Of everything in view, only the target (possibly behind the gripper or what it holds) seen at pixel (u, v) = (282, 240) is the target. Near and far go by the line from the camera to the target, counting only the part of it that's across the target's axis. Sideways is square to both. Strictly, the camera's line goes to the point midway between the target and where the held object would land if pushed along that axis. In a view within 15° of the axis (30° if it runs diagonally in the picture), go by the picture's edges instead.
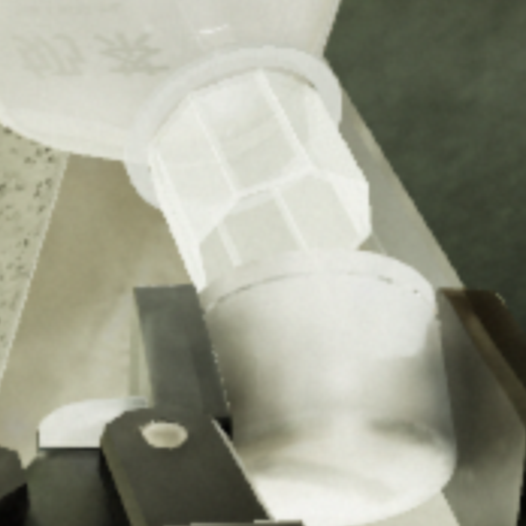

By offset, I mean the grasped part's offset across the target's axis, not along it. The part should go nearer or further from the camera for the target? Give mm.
Further, 2.4 mm.

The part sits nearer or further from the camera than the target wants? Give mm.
Nearer, 2.4 mm.

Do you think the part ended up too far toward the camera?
Yes

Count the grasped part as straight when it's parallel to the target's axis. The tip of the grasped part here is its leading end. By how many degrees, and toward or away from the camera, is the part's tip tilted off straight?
3 degrees, toward the camera.

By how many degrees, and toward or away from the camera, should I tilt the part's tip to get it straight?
3 degrees, away from the camera.

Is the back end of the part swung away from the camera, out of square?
Yes

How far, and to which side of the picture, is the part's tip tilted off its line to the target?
18° to the right

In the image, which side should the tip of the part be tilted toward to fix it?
Left

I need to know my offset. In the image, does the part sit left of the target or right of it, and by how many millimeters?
Left of it, 1.2 mm
